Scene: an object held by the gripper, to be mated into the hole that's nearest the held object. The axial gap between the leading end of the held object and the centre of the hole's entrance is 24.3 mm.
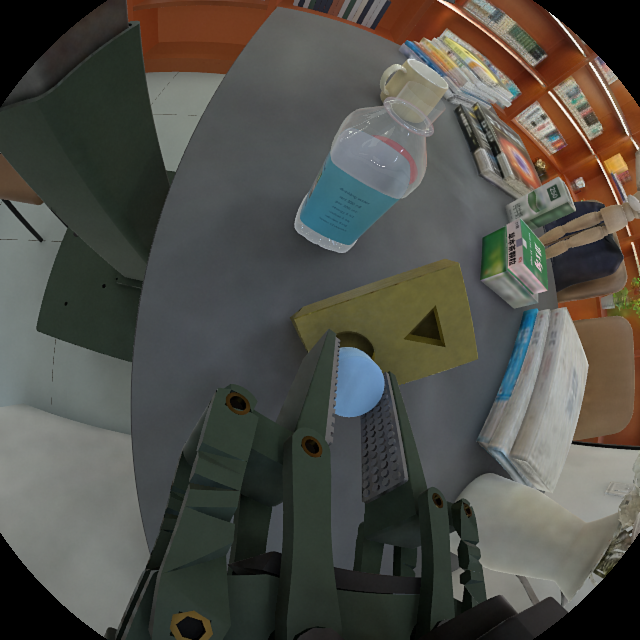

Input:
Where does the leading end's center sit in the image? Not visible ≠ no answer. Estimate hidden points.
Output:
(345, 375)
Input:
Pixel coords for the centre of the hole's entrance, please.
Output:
(348, 355)
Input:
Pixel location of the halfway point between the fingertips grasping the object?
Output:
(349, 371)
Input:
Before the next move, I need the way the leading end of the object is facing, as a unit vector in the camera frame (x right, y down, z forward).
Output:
[-0.11, -0.12, 0.99]
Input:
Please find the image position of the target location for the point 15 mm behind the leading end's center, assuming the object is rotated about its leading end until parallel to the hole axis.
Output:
(343, 391)
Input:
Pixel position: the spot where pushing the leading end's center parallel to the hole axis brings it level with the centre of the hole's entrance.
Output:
(348, 356)
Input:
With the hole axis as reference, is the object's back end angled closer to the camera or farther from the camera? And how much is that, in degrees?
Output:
closer, 13 degrees
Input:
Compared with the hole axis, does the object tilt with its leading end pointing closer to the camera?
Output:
no
